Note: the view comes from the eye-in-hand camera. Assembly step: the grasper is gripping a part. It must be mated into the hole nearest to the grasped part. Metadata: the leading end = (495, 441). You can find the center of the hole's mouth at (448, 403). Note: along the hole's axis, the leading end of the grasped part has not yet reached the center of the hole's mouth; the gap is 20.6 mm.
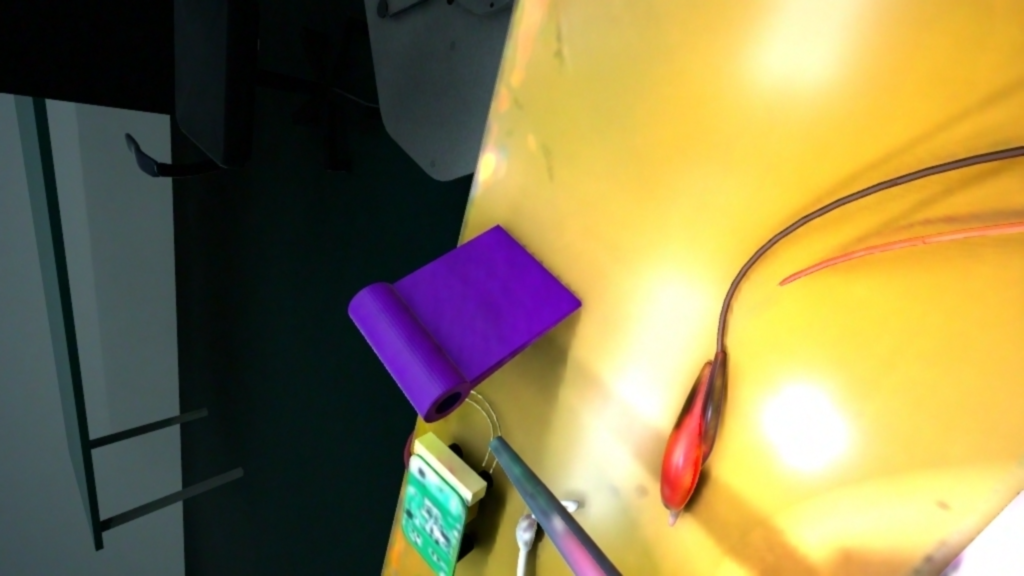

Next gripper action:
Swing the part's tail end 6° away from the camera, pivoting on its leading end. Shift the part 4.4 mm left and 1.3 mm away from the camera. Then guide it straight in.
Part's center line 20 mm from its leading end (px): (534, 492)
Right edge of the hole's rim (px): (461, 392)
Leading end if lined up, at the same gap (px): (484, 451)
